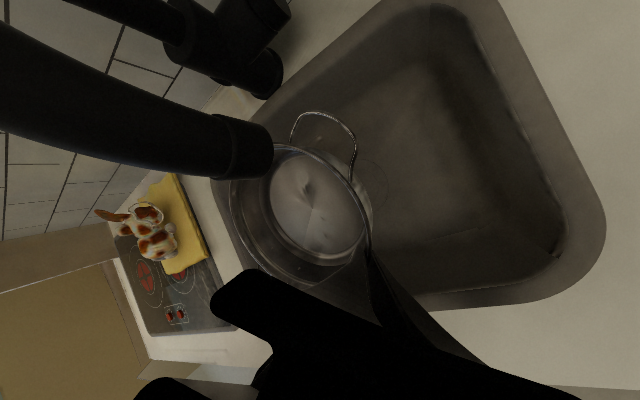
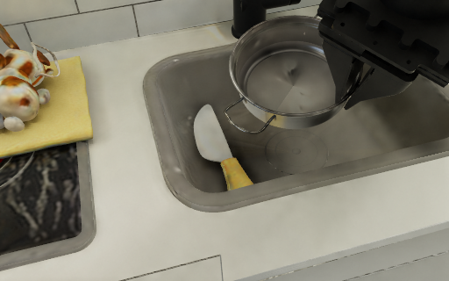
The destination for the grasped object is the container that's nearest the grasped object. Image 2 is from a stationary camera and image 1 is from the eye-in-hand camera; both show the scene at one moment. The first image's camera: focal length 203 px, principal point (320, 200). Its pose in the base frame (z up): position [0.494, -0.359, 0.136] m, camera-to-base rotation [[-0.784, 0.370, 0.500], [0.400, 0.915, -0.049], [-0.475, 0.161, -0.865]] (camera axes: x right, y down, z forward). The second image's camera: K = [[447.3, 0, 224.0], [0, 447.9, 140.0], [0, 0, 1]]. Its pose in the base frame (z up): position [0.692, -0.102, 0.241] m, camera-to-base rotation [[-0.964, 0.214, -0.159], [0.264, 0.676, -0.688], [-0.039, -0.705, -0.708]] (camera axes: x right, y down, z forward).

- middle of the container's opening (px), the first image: (324, 200)
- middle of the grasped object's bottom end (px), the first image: (313, 208)
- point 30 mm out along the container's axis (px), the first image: (302, 208)
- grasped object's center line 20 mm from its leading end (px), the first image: (297, 221)
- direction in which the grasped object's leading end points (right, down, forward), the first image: [0.46, -0.37, 0.80]
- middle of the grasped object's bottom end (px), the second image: (293, 86)
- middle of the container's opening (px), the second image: (298, 92)
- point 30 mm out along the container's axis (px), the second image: (301, 62)
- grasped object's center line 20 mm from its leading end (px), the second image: (294, 70)
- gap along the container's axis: 9.0 mm
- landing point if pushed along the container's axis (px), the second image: (292, 95)
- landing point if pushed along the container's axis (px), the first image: (319, 205)
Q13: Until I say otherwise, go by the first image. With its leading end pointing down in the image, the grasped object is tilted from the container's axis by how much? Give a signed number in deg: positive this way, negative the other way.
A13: -12
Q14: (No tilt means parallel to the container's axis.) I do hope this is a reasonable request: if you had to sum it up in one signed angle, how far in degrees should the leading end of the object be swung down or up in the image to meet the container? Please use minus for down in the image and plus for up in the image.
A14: -12°
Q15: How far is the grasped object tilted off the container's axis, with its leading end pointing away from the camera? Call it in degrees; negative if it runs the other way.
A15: -5
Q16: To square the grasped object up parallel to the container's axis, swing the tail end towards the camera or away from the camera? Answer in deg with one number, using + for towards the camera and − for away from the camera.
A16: 5
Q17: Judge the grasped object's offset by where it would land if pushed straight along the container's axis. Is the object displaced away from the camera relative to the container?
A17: Yes
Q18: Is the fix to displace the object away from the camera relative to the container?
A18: No
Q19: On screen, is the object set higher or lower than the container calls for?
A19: lower
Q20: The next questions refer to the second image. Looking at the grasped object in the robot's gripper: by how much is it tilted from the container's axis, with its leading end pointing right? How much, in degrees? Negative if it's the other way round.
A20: 0
